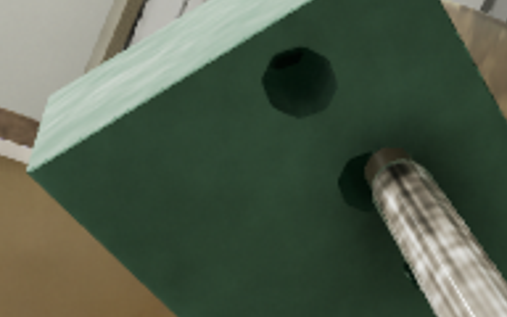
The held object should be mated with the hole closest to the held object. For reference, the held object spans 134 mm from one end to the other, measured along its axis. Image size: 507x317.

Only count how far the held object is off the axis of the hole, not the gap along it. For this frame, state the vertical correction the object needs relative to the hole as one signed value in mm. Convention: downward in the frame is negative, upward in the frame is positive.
-3 mm
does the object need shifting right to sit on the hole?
no
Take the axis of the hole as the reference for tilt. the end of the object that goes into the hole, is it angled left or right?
left
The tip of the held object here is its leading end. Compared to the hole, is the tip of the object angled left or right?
Left.
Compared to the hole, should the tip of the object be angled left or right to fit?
Right.
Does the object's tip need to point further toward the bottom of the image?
Yes
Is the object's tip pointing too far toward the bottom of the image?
No
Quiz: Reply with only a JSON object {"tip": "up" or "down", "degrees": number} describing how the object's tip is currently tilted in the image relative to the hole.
{"tip": "up", "degrees": 12}
